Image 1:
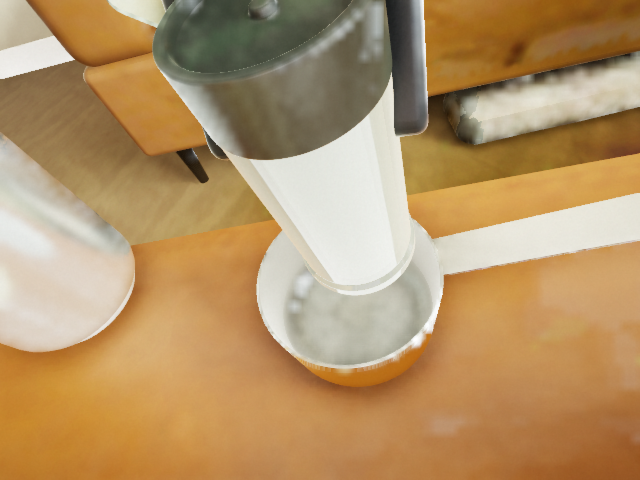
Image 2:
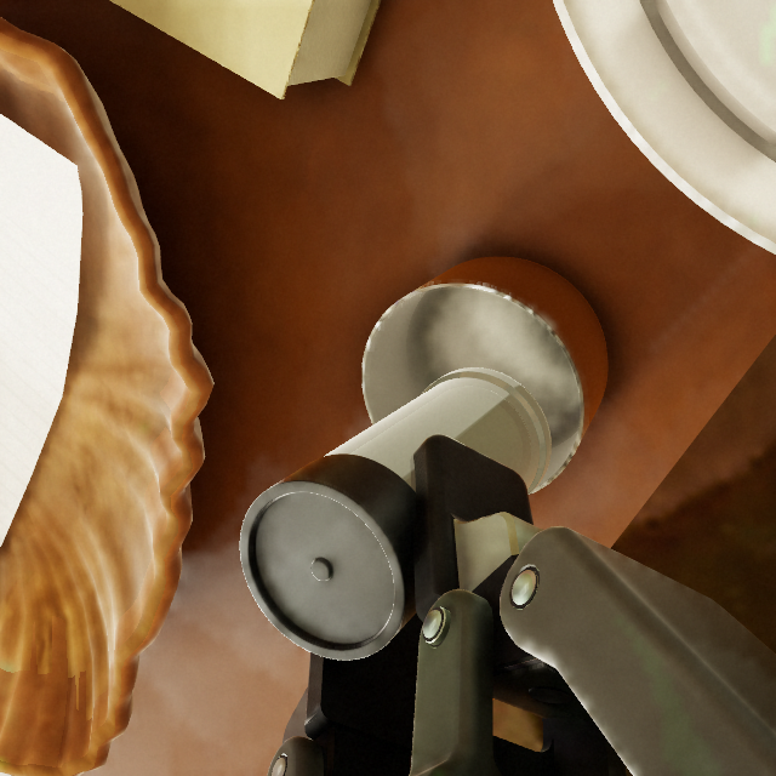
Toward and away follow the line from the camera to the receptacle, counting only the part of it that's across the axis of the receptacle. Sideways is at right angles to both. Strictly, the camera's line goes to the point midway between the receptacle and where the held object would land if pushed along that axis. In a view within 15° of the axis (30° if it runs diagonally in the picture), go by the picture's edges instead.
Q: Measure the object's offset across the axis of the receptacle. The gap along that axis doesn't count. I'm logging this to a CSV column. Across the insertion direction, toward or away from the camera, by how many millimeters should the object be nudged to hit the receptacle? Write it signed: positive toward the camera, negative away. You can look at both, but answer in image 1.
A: 7.3
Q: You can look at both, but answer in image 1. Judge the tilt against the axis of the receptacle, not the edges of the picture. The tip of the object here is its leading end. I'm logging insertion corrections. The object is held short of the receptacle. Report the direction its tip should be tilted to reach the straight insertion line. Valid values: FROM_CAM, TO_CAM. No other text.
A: TO_CAM
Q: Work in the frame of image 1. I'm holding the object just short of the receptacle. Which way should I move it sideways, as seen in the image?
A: Left.
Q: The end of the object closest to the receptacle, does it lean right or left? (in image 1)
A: It leans right.
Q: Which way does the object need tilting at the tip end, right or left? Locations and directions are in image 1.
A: Left
